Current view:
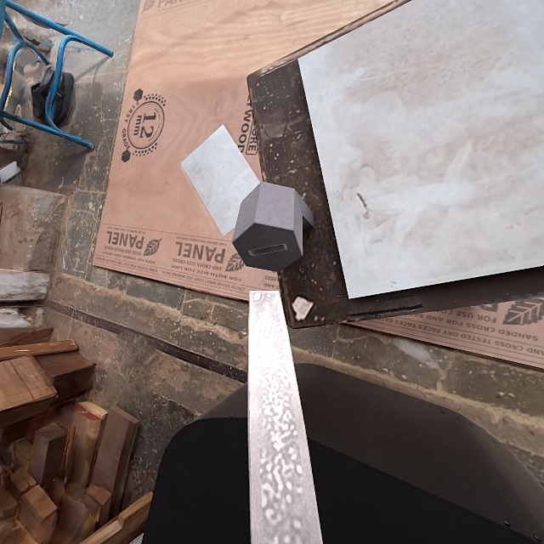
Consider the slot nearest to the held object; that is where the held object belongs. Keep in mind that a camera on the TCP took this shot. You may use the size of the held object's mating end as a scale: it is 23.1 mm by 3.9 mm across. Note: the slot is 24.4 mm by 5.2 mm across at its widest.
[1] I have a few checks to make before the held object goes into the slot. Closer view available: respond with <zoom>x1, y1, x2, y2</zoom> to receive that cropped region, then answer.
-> <zoom>170, 170, 400, 400</zoom>
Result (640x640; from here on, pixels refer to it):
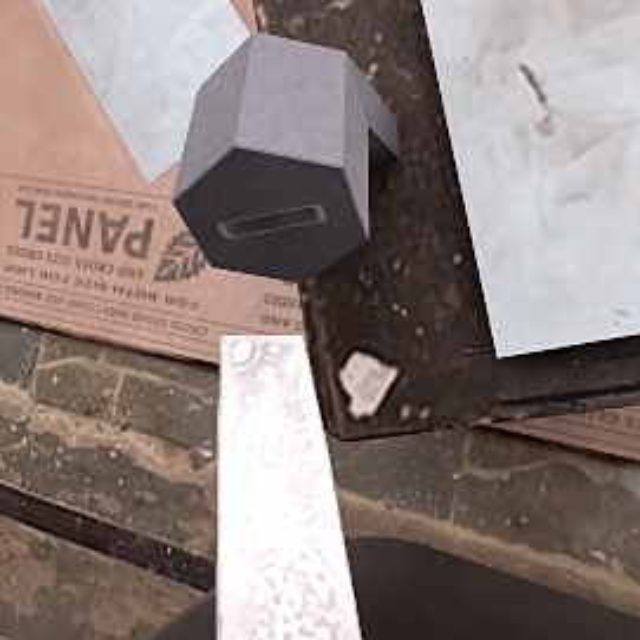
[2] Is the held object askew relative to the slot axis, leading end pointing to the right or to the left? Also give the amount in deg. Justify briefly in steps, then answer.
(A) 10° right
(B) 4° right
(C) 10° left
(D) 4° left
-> Leading end at [262, 338]
50 mm back along its center line: [282, 556]
If it were straight, that would be at [238, 553]
The difference has a component of 43.8 px to the right
At about 5.24 px/mm, that's 43.8 / 5.24 = 8.4 mm
Its rear end leans asin(8.4 / 50) = 10° that way, so its leading end points to the left
=> C
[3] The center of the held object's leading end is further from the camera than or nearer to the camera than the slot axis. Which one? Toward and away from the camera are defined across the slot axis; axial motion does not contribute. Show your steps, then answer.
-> Leading end at [262, 338], slot at [271, 222]
Gap along the axis ≈ 31.8 mm
Pushed straight in, it lands at [272, 239]
Its miss has a component of 17.3 px further from the camera
Scale that way ≈ 2.68 px/mm
Offset = 17.3 / 2.68 = 6.5 mm
=> Further
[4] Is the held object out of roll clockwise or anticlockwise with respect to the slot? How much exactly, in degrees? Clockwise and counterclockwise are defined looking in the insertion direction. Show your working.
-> Across its leading end, its midline runs from [219, 338] to [303, 338]
Matched to the slot, that would run from [222, 349] to [302, 328]
So it's rolled about 27° clockwise
=> Clockwise, 27°
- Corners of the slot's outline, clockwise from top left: [223, 223], [314, 206], [320, 220], [230, 237]
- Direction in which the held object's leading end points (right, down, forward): [-0.10, -0.79, 0.61]
